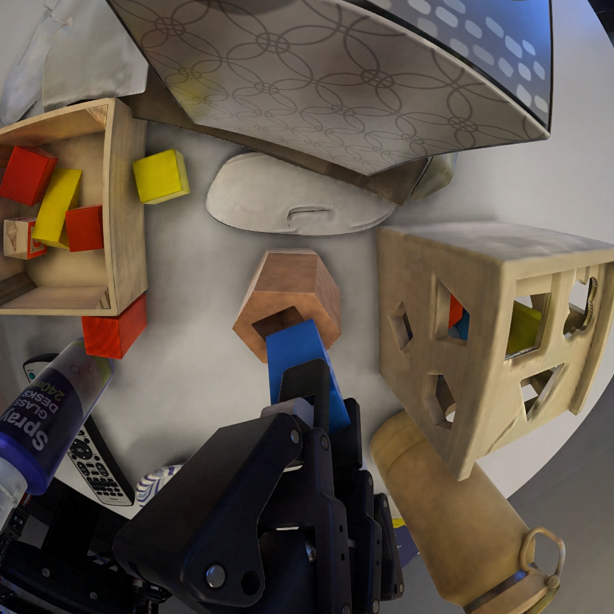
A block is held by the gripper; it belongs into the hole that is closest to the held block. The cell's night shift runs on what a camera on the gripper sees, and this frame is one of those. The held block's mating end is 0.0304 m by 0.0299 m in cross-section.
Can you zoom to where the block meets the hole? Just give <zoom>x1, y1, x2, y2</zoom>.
<zoom>200, 280, 370, 450</zoom>
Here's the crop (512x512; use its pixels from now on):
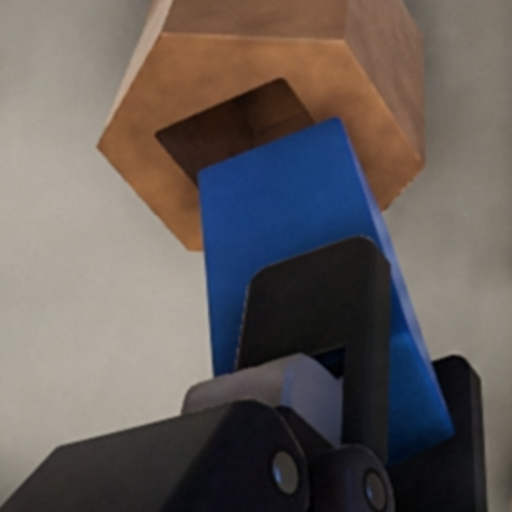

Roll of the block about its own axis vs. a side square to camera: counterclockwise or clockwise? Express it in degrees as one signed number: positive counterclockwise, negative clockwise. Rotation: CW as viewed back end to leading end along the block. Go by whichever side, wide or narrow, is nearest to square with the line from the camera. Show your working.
Across its leading end, its midline runs from (225, 223) to (363, 170)
Square to the camera, that would run from (220, 211) to (366, 182)
So it's rolled about 12° counterclockwise
Final answer: 12

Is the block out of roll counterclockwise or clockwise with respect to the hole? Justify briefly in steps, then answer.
Across its leading end, its midline runs from (225, 223) to (363, 170)
Matched to the hole, that would run from (231, 231) to (358, 161)
So it's rolled about 10° clockwise
Final answer: Clockwise

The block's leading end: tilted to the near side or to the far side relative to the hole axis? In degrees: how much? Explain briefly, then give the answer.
Leading end at (293, 197)
30 mm back along its center line: (313, 297)
If it were straight, that would be at (277, 312)
The difference has a component of 16.5 px to the near side
At about 3.56 px/mm, that's 16.5 / 3.56 = 4.6 mm
Its back end leans asin(4.6 / 30) = 9° that way, so its leading end points to the far side
Final answer: Far side, 9°

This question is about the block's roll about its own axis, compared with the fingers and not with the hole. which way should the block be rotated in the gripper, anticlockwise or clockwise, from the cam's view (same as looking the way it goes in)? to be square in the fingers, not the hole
anticlockwise

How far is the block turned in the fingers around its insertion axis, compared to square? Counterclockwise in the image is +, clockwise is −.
-10°

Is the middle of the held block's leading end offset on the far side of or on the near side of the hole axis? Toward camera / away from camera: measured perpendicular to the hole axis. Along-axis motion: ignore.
Far side

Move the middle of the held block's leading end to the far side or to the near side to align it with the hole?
Near side

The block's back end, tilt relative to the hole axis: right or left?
Right

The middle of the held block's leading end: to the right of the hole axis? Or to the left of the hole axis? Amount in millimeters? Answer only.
Right, 8.6 mm
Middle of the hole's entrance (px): (256, 159)
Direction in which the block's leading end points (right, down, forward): [-0.14, -0.49, 0.86]
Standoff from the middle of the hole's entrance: 4.4 mm
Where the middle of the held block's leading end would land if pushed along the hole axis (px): (295, 182)
